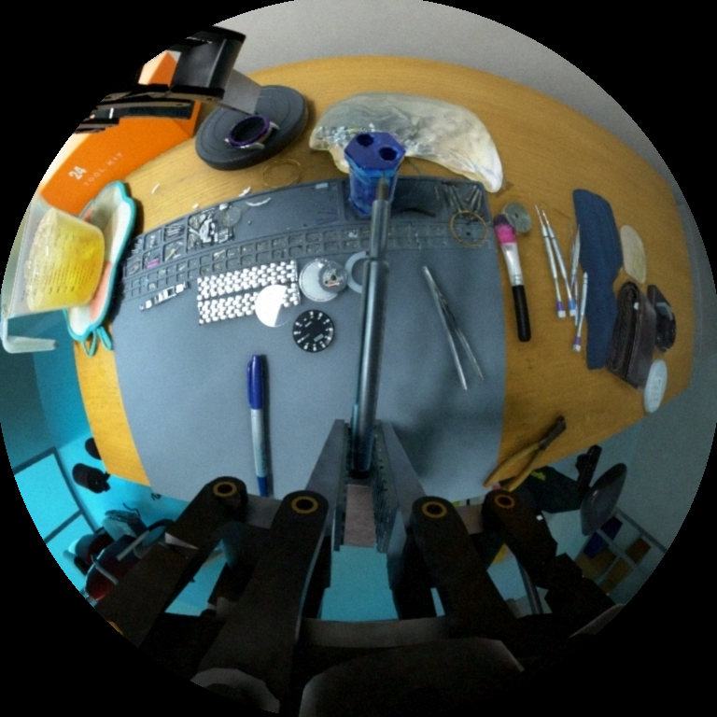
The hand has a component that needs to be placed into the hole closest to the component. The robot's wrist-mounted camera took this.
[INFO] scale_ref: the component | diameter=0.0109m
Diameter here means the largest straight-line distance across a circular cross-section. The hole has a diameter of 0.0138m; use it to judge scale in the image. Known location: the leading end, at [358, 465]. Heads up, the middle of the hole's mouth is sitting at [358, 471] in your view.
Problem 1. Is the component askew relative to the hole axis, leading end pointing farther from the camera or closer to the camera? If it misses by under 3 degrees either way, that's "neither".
neither
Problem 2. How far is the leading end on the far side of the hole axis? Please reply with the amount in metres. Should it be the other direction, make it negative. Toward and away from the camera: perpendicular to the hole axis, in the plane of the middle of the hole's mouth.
-0.0017
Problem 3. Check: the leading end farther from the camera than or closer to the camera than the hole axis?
closer
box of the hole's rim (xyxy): [344, 464, 371, 479]
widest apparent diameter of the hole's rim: 27 px
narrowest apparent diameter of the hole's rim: 15 px
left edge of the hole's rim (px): [344, 470]
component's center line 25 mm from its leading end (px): [363, 421]
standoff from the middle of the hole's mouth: 0.0047 m
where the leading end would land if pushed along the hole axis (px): [358, 473]
